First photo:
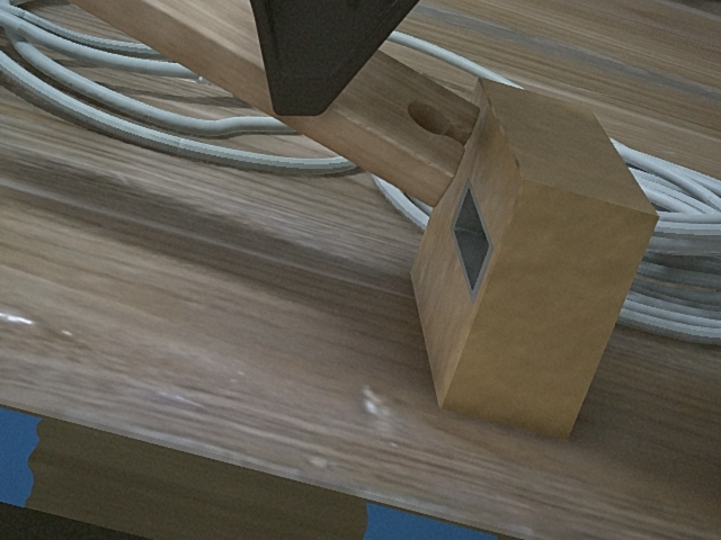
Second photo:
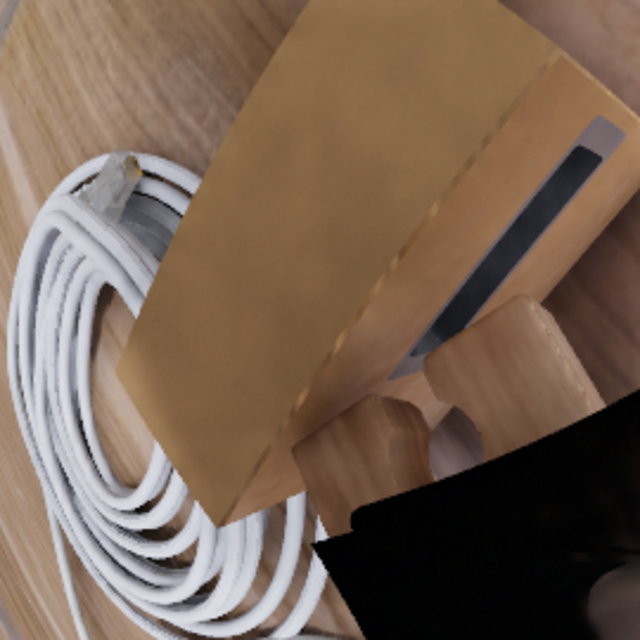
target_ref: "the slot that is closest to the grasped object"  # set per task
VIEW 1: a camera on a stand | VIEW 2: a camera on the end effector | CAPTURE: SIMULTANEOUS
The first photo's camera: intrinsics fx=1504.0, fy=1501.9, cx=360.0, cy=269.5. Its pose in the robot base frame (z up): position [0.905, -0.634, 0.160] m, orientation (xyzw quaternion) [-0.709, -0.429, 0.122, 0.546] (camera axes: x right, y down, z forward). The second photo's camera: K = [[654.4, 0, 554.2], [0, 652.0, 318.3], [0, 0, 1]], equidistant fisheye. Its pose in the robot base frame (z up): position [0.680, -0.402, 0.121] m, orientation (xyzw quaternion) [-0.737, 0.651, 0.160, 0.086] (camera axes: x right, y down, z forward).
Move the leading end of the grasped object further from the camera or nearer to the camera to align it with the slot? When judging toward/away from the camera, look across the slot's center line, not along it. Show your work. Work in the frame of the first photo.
The first photo: leading end at [459, 157], slot at [470, 237]
The second photo: leading end at [415, 379], slot at [504, 257]
Let g be the gap along the axis, d the offset away from the first photo's camera, and s the offset downward in the first photo
s ≈ -18.6 mm
In the first photo it looks 8.1 mm out along the axis: 0.97 g + 0.23 d + 0.01 s = 8.1
In the second photo it looks 19.8 mm across the axis (down is positive): 0.82 d - 0.58 s = 19.8
Solving: g = 5.9 mm, d = 11.0 mm
=> Nearer

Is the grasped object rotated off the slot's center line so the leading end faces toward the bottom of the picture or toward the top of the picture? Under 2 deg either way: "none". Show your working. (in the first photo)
Leading end at [459, 157]
50 mm back along its center line: [288, 59]
If it were straight, that would be at [270, 105]
The difference has a component of 49.5 px toward the top of the picture
At about 3.99 px/mm, that's 49.5 / 3.99 = 12.4 mm
Its back end leans asin(12.4 / 50) = 14° that way, so its leading end points toward the bottom of the picture
=> Down

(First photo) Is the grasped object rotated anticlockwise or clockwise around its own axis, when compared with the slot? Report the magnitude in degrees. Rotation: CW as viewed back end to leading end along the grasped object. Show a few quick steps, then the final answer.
Across its leading end, its midline runs from [448, 174] to [469, 140]
Matched to the slot, that would run from [447, 176] to [470, 138]
So it's rolled about 14° clockwise
=> Clockwise, 14 deg

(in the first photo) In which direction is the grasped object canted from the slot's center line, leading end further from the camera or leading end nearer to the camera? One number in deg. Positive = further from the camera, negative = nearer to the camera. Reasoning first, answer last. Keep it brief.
If it were straight, the grasped object would be seen about 78° from end-on
It's seen about 85° from end-on
Its back end leans 85 - 78 = 7° further from the camera, so its leading end points nearer to the camera
=> -7

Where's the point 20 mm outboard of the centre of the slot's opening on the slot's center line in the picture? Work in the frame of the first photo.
[394, 216]

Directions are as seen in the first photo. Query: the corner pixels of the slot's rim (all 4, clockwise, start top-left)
[468, 186], [489, 246], [472, 292], [453, 229]

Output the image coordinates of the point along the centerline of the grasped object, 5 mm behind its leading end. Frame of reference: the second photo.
[431, 411]

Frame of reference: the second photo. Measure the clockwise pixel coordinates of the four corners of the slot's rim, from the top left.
[578, 143], [604, 157], [448, 348], [406, 358]

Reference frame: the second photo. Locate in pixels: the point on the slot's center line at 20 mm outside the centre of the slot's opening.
[603, 353]

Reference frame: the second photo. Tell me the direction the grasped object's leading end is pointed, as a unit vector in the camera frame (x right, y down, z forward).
[-0.48, -0.81, 0.32]

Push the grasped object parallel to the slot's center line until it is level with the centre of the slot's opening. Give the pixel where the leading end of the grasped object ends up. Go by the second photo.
[387, 348]

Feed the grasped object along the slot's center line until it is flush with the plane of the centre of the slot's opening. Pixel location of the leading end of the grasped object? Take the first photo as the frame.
[480, 163]

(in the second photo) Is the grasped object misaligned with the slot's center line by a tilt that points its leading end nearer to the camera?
No

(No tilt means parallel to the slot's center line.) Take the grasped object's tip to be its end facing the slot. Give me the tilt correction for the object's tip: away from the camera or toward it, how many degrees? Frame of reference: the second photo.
Toward the camera, 6°
